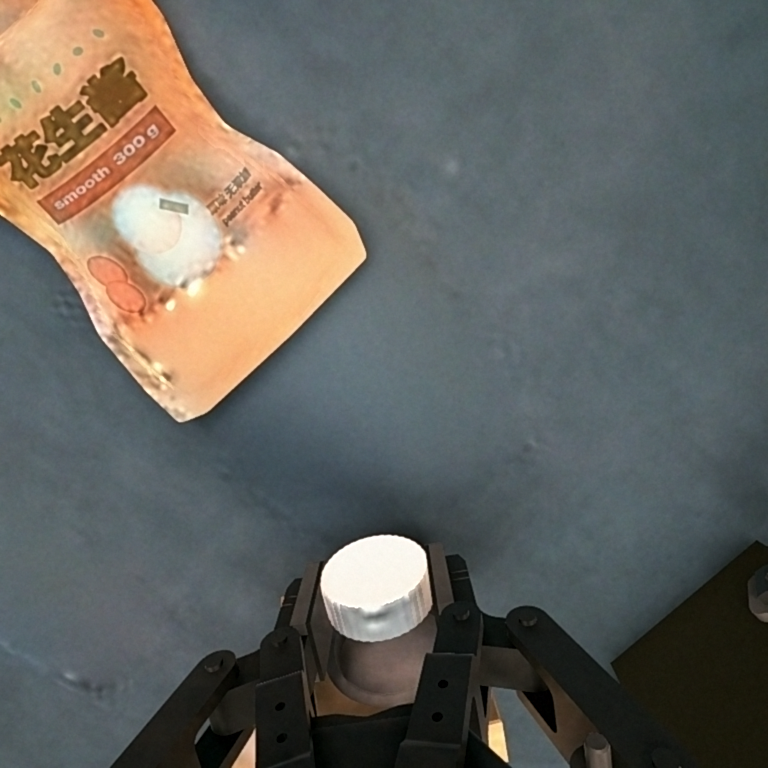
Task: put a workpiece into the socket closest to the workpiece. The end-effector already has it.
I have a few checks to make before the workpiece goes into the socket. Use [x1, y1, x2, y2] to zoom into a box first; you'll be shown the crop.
[290, 530, 520, 760]
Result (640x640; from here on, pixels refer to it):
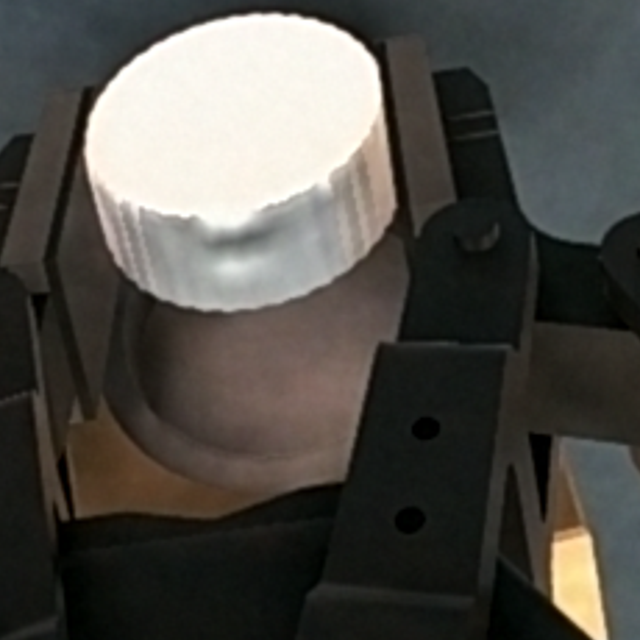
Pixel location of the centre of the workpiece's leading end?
(253, 192)
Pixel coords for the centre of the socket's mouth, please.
(279, 300)
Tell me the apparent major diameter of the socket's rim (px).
325 px
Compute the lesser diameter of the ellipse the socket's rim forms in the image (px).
276 px
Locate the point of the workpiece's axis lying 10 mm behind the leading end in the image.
(239, 130)
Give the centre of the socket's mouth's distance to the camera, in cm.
21.8 cm
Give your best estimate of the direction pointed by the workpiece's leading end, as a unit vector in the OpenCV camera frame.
[0.18, 0.93, 0.32]
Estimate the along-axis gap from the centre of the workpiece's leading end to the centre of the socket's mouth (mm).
17 mm
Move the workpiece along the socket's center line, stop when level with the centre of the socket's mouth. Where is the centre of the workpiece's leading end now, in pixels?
(277, 279)
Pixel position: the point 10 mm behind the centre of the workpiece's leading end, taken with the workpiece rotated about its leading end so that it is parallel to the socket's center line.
(237, 138)
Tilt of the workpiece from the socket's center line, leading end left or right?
left
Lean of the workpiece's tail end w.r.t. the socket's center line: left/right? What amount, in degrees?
right, 2°
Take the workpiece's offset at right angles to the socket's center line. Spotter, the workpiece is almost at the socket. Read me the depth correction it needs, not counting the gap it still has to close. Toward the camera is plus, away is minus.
+3 mm
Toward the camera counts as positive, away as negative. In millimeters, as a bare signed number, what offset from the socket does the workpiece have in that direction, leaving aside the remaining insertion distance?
-3
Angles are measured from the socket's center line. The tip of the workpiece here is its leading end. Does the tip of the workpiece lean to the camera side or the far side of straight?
It leans to the camera side, by 8°.
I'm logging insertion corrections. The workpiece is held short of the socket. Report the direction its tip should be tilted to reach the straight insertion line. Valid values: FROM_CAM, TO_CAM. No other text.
FROM_CAM
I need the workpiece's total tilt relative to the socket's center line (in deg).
8°
